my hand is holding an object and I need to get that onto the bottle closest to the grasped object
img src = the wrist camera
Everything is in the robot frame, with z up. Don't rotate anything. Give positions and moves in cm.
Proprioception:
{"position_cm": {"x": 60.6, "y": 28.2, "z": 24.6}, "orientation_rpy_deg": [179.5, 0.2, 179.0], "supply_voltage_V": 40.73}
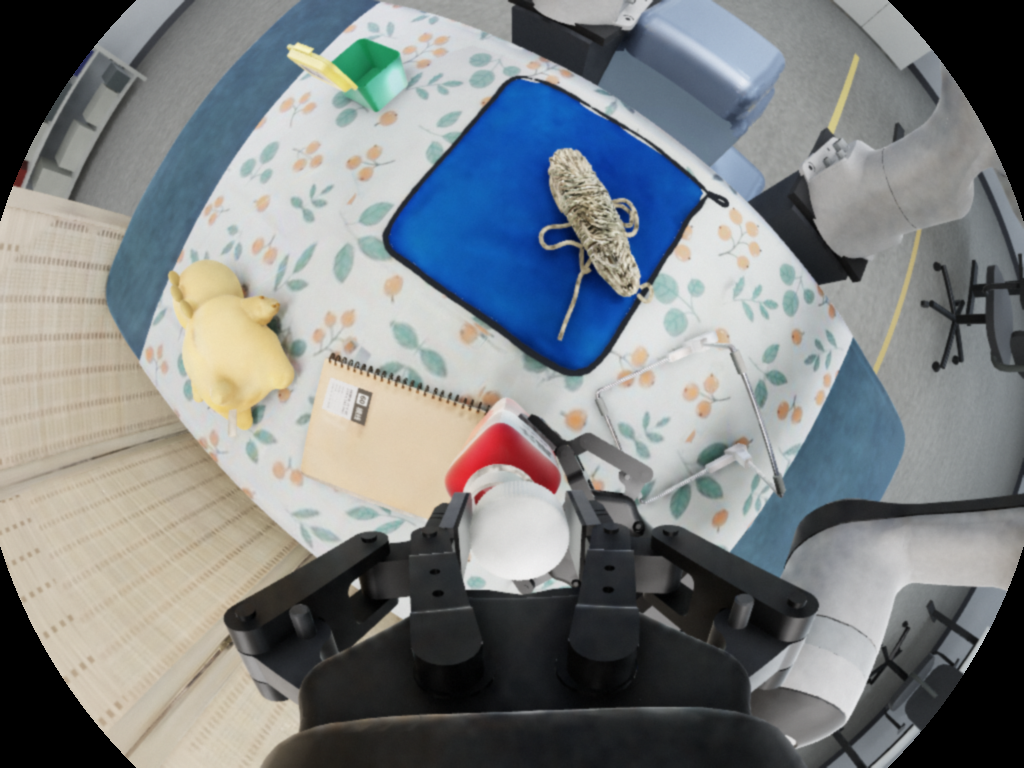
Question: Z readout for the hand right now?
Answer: 24.6 cm
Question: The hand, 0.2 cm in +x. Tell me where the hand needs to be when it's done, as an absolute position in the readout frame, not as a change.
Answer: {"x": 60.8, "y": 28.2, "z": 24.6}
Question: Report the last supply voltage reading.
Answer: 40.73 V
